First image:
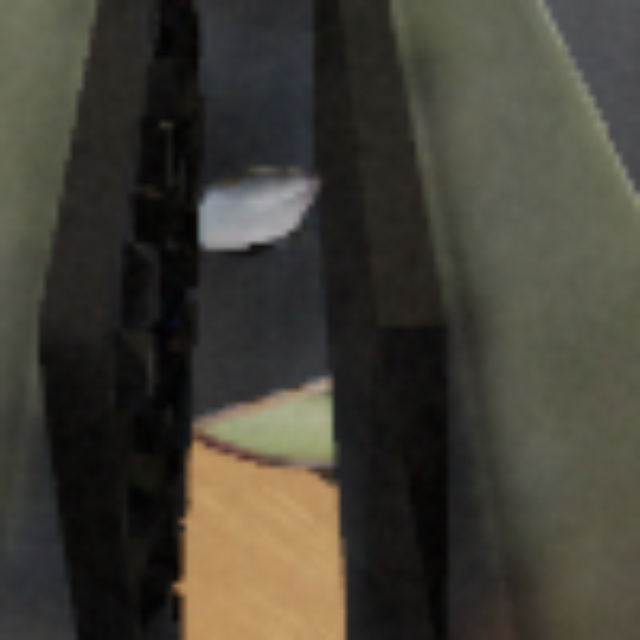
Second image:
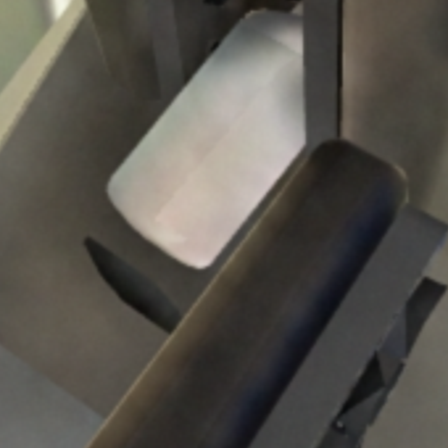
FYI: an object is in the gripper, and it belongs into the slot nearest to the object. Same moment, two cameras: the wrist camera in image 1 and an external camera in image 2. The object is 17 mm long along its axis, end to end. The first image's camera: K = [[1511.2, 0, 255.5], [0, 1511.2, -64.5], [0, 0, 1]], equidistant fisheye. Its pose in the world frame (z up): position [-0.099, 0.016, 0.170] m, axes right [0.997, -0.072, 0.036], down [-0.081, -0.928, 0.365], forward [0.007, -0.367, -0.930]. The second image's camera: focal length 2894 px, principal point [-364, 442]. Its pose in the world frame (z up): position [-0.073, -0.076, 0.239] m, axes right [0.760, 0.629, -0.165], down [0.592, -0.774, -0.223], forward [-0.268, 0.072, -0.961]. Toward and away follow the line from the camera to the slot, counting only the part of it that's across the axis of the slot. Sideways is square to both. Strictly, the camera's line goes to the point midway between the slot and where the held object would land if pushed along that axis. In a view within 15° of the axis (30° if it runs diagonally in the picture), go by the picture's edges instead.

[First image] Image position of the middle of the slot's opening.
[250, 231]
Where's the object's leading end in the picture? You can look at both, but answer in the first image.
[235, 235]
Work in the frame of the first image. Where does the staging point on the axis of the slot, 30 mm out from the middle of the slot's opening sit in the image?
[331, 121]
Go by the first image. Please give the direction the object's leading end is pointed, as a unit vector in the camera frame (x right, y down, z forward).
[-0.12, 0.37, 0.92]
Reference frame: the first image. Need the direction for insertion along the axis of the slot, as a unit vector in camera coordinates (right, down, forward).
[-0.14, 0.37, 0.92]
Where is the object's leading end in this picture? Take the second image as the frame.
[147, 236]
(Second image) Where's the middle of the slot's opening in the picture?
[138, 291]
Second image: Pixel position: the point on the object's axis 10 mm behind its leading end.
[249, 112]
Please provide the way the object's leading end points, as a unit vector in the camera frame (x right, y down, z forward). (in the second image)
[-0.41, 0.60, 0.69]
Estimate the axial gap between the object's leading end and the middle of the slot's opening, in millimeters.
3.7 mm
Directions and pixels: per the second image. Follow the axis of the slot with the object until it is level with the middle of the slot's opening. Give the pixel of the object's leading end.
[111, 278]
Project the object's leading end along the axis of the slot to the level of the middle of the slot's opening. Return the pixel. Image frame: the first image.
[228, 245]
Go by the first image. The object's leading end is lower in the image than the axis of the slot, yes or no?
Yes
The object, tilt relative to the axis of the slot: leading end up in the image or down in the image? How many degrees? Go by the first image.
0°
